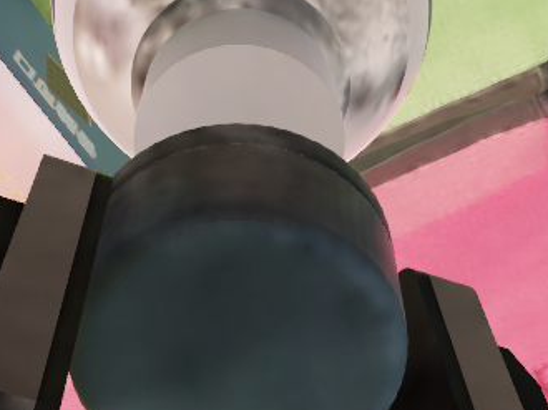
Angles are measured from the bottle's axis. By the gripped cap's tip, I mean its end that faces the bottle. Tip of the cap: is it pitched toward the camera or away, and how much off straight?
Toward, 3°

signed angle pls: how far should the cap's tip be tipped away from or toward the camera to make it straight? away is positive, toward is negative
+3°
